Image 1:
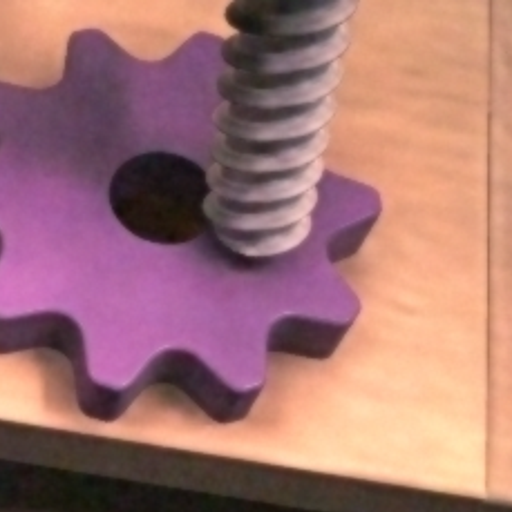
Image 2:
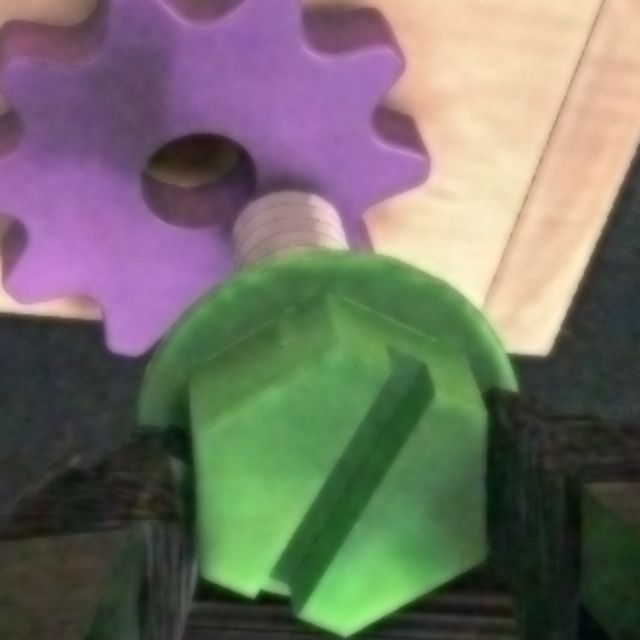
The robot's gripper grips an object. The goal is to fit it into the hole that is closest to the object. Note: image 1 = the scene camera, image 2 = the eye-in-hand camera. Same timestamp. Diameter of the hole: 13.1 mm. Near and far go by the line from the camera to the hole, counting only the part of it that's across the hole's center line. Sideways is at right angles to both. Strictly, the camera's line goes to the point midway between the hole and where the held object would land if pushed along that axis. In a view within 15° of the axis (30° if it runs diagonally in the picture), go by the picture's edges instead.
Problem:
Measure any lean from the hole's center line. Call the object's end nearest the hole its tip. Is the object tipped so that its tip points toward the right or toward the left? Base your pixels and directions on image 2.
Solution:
Its tip points toward the right.

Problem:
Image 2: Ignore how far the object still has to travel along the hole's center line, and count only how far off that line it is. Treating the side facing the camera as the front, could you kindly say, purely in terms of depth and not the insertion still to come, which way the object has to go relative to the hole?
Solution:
Toward the front

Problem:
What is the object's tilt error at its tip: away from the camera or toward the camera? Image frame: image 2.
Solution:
The tip is off by 16° away from the camera.

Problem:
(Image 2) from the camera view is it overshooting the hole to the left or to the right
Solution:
to the right

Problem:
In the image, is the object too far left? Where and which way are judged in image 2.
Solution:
No

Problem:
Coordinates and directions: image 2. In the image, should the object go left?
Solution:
Yes
